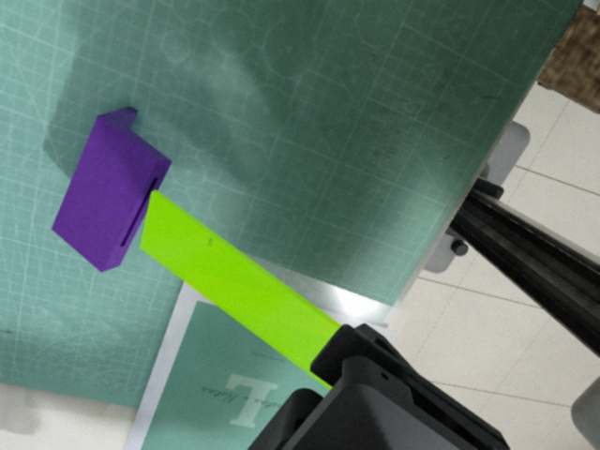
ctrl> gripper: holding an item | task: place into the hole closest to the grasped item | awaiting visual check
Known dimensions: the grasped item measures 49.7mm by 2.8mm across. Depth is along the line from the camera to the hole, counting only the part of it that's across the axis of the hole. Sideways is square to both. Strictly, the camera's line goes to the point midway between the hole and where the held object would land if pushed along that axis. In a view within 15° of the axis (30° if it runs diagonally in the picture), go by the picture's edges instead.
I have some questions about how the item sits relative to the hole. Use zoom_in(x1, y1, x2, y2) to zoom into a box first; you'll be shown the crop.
zoom_in(70, 130, 320, 380)
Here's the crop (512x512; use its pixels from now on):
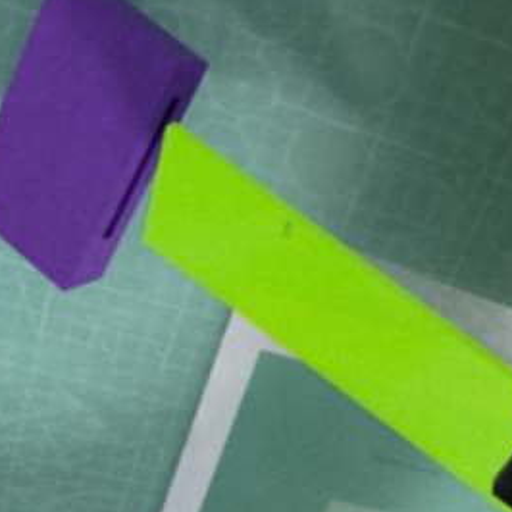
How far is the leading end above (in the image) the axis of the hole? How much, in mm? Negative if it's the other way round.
-0.3
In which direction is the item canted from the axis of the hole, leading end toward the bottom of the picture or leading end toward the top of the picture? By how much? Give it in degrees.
Down, 3°
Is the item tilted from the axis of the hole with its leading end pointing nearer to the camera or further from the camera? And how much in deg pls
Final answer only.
Nearer, 4°
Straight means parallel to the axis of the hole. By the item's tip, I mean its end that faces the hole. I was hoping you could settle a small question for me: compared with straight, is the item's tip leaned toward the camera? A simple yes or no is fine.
Yes
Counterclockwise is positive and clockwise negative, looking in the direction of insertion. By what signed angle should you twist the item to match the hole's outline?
-22°
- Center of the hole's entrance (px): [140, 170]
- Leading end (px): [156, 185]
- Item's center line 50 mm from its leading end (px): [297, 289]
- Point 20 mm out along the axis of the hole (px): [191, 212]
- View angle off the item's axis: 67°
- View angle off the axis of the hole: 61°
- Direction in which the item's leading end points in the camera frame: [-0.81, -0.58, 0.06]
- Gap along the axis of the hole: 6.7 mm
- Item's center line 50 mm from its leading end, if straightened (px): [290, 294]
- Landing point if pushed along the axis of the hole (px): [139, 171]
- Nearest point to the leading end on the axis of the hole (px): [157, 184]
